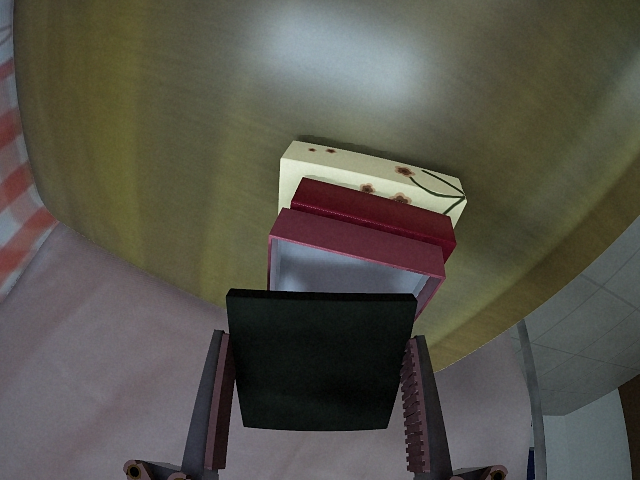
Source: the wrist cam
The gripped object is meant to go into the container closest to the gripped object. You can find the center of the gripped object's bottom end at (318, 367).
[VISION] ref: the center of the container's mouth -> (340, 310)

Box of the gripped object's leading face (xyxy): [229, 287, 412, 418]
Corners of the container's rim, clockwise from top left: (271, 236), (442, 279), (385, 356), (268, 328)
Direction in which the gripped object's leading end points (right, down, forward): [-0.02, -0.27, 0.96]
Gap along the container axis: 35 mm
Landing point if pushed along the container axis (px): (331, 309)

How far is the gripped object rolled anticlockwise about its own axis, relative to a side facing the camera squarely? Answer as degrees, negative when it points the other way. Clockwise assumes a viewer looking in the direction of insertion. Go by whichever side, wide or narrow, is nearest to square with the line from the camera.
-4

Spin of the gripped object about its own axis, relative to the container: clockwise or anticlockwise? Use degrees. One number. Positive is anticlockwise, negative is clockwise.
9

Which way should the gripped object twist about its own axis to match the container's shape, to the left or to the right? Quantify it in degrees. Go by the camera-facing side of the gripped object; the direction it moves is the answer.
9° right

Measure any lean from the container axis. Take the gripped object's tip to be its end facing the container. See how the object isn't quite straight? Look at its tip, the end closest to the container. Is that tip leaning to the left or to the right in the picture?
Left

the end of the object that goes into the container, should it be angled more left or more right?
right

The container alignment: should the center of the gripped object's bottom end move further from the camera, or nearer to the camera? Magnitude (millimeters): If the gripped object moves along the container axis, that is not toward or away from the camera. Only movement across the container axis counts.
0 mm

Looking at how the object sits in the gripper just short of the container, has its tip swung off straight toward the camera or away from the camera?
Its tip has swung 28° away from the camera.
